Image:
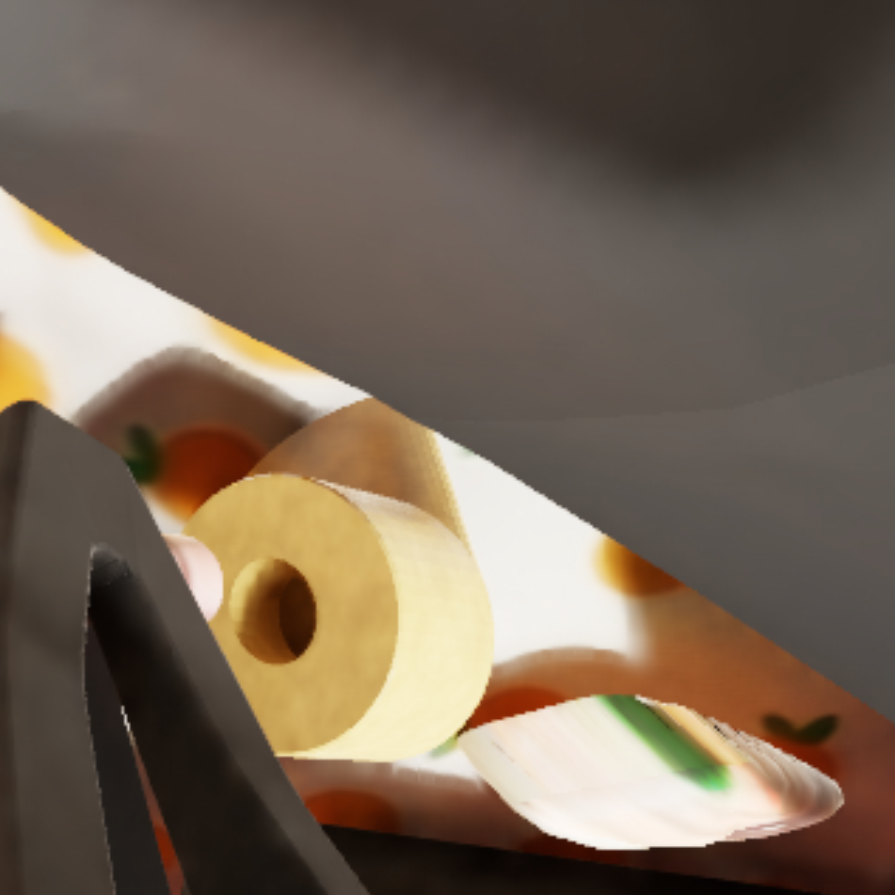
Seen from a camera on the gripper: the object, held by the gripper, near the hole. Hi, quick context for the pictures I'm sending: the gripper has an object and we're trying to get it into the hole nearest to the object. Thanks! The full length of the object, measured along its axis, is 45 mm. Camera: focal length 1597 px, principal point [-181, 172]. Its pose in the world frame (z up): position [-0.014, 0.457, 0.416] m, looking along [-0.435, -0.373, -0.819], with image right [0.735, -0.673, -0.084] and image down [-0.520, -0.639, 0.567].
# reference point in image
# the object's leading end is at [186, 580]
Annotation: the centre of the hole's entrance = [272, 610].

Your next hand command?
Swing the object's rear end 4° toward the top of the picture and 3° to the far side, pivoting on its leading end. Move the object 1.6 mm toward the bottom of the picture and 2.5 mm to the far side. Then guide it straight in.
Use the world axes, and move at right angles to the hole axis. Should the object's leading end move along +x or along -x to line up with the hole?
-x
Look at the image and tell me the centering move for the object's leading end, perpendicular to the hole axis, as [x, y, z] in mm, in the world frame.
[-2.9, -0.4, -0.1]
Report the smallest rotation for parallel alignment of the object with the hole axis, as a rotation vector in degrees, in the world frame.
[-5, -1, 0]
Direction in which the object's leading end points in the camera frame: [0.70, 0.20, 0.69]
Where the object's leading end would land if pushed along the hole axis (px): [293, 598]
